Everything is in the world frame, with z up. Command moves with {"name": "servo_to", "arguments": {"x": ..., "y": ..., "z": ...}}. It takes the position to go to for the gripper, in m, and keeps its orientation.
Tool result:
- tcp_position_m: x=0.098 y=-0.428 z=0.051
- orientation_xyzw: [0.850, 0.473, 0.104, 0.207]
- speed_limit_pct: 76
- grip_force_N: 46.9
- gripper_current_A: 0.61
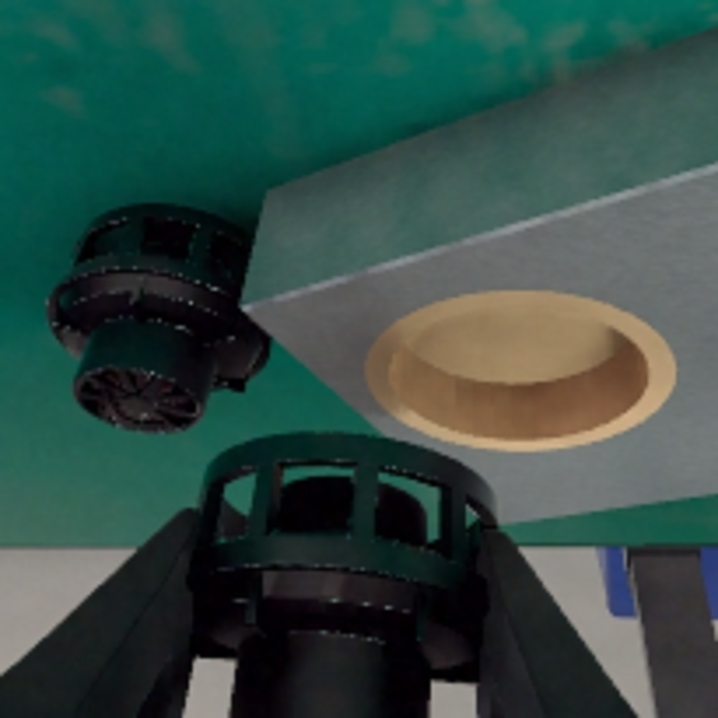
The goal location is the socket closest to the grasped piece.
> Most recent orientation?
[0.850, 0.473, 0.104, 0.207]
